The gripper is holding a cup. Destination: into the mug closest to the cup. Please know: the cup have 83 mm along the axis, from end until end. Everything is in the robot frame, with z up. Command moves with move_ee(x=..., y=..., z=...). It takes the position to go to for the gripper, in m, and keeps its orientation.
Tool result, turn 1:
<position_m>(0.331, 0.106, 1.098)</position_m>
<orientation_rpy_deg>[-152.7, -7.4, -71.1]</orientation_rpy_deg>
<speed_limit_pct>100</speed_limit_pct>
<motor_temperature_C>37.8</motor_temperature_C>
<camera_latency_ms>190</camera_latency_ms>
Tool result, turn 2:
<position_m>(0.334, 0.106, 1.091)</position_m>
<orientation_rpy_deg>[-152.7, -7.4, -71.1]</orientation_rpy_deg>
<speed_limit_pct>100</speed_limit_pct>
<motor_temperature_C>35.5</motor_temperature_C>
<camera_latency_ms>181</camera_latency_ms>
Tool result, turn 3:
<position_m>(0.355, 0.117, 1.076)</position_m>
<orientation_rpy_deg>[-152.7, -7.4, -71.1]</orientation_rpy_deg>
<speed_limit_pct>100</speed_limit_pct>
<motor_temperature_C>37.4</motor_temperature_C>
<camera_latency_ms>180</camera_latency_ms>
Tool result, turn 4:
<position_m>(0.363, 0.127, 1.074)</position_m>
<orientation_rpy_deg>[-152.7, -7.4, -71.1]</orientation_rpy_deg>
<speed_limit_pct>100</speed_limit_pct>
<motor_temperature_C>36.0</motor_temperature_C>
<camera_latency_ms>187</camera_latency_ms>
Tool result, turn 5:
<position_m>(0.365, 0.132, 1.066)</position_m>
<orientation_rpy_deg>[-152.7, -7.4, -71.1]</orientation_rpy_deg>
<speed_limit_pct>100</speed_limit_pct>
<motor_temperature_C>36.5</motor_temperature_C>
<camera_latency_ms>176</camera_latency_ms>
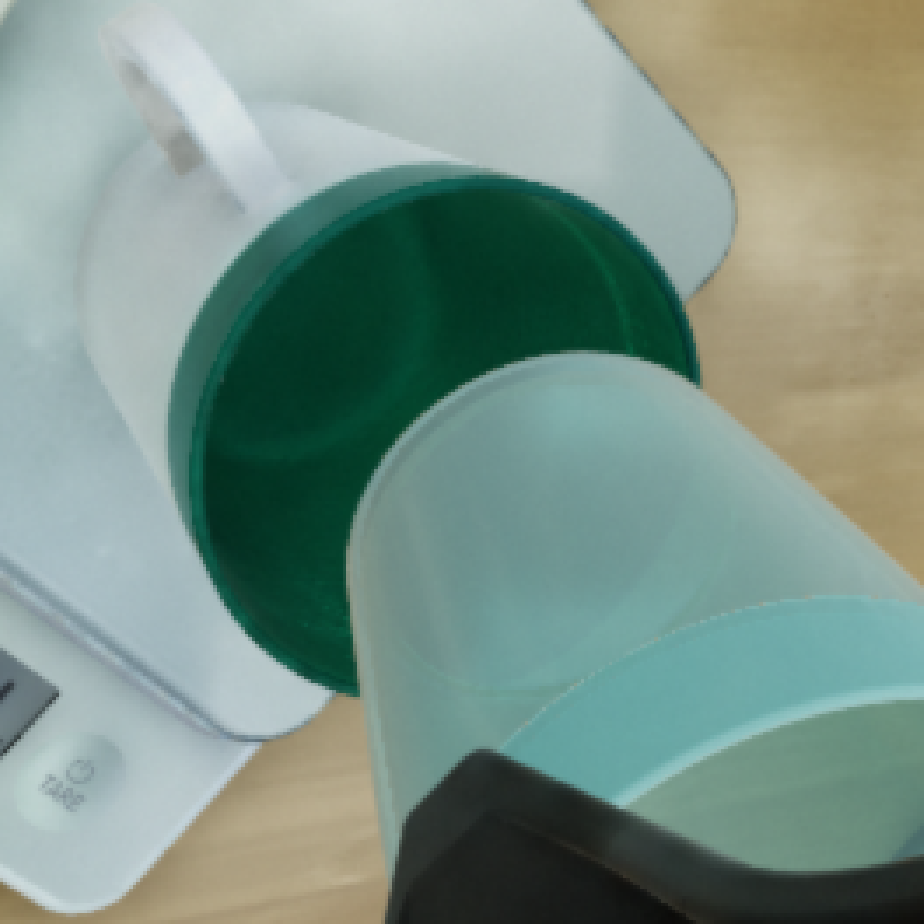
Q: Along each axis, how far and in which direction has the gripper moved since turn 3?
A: (0.010, 0.015, -0.010)
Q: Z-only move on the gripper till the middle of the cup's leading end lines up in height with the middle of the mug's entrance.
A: move_ee(x=0.365, y=0.132, z=1.056)
